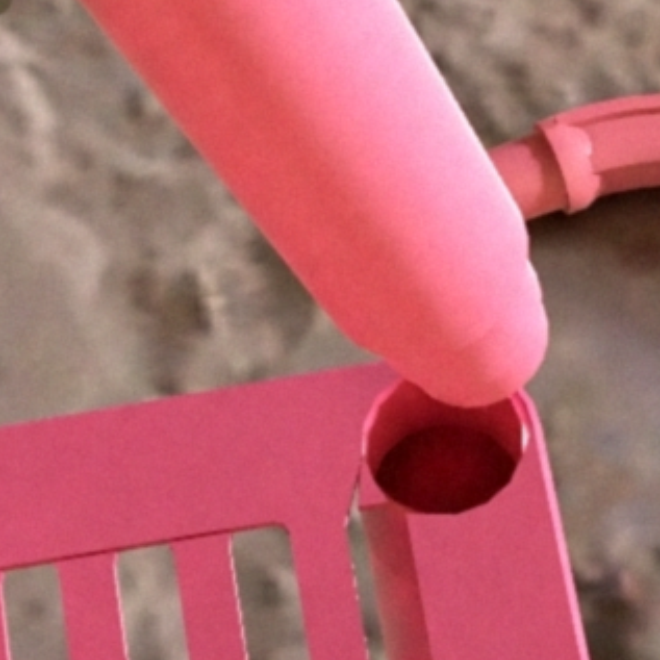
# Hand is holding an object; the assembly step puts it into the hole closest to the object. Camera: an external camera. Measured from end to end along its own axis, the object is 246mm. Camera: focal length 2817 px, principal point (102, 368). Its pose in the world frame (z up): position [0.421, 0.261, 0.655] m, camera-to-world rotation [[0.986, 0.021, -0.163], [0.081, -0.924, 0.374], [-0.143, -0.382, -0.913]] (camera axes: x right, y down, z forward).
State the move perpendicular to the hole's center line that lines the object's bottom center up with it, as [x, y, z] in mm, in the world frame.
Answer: [-5.1, -0.3, 0.0]

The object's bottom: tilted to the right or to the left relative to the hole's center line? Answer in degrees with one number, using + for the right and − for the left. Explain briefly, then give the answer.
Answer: Bottom at (475, 338)
50 mm back along its center line: (359, 167)
If it were straight, that would be at (465, 154)
The difference has a component of 107.1 px to the left
At about 9.44 px/mm, that's 107.1 / 9.44 = 11.3 mm
Its rear end leans asin(11.3 / 50) = 13° that way, so its bottom points to the right
Answer: 13

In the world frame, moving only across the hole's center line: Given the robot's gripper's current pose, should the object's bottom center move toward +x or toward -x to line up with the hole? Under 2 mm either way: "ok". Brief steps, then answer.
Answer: Move to the right ≈ -5.1 mm, along [1.00, 0.10, 0.00]
Move further from the camera ≈ 0.2 mm, along [-0.10, 1.00, 0.00]
x: -5.1 × 1.0 + 0.2 × -0.1 = -5.1 mm
Answer: -x

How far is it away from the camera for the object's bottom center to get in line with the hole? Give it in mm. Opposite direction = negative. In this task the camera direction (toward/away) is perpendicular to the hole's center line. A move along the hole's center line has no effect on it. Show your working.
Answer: Bottom at (475, 338), hole at (442, 440)
Gap along the axis ≈ 34.1 mm
Pushed straight in, it lands at (481, 438)
Its miss has a component of 1.1 px nearer to the camera
Scale that way ≈ 6.99 px/mm
Offset = 1.1 / 6.99 = 0.2 mm
Answer: 0.2

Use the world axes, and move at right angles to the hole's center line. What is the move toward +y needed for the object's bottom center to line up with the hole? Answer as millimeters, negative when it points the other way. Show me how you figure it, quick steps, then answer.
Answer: Move to the right ≈ -5.1 mm, along [1.00, 0.10, 0.00]
Move further from the camera ≈ 0.2 mm, along [-0.10, 1.00, 0.00]
y: -5.1 × 0.1 + 0.2 × 1.0 = -0.3 mm
Answer: -0.3

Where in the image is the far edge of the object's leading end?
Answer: (470, 271)

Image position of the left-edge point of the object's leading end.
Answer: (404, 350)

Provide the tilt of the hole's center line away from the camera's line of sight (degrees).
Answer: 21

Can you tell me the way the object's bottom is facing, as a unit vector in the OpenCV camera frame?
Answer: [0.36, 0.36, 0.86]

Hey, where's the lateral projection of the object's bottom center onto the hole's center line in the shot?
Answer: (433, 340)

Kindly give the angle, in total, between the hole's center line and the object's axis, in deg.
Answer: 13
